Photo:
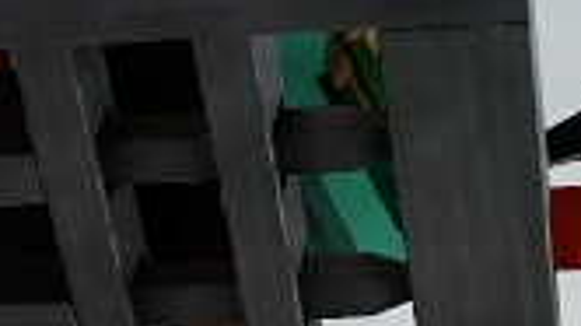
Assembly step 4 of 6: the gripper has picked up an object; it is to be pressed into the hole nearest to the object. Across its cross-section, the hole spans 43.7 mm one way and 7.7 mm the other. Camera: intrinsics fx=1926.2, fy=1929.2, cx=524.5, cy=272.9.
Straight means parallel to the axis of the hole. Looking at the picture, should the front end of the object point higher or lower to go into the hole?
lower
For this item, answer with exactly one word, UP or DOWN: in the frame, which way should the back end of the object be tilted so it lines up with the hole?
UP
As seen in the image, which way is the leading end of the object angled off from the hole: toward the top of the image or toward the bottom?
top
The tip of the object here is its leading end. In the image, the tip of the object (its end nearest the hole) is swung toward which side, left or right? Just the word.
right
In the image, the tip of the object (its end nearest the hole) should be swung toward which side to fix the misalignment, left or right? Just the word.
left
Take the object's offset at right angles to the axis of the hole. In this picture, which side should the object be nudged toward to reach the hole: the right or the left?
It should be nudged toward the right.
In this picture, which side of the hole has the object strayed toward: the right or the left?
It has strayed toward the left.
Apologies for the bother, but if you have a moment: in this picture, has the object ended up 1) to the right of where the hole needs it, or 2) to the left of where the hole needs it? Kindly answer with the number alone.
2
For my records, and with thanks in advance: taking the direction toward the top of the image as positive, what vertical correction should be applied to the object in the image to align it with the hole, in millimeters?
+5.3 mm
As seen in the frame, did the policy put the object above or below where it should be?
Below
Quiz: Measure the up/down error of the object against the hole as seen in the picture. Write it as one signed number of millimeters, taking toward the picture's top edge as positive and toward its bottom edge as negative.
-5.3 mm
